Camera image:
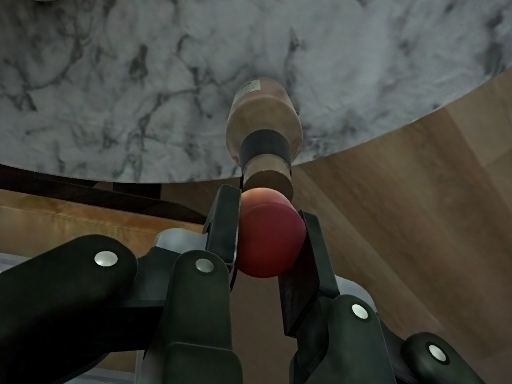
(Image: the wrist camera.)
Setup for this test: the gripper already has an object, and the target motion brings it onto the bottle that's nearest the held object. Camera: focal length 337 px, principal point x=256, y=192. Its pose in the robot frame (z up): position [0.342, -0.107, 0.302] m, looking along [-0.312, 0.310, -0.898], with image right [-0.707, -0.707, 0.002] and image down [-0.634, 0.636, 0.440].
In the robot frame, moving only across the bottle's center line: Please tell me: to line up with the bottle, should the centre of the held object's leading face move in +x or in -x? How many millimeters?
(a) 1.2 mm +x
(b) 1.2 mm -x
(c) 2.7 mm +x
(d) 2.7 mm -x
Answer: d

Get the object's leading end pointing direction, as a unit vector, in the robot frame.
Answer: [-0.05, 0.21, -0.98]

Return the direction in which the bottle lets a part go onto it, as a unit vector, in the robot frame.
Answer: [0.00, 0.00, -1.00]
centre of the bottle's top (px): x=268, y=193
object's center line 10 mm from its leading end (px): x=263, y=231
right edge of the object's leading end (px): x=294, y=218

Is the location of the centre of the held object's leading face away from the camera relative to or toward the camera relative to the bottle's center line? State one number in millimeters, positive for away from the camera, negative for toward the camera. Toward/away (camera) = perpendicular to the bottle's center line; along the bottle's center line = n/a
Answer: -0.2

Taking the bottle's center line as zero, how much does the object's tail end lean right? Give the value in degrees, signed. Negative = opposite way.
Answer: 7.4

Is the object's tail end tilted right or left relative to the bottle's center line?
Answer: right
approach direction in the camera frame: [0.00, -0.44, 0.90]
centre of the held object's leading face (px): x=259, y=221
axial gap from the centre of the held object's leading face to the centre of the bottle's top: 22.4 mm

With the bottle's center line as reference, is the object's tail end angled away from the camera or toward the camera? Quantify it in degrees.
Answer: 10.4 degrees toward

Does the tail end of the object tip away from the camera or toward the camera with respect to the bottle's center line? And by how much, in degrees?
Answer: 10.4 degrees toward
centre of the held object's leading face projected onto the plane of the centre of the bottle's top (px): x=259, y=193
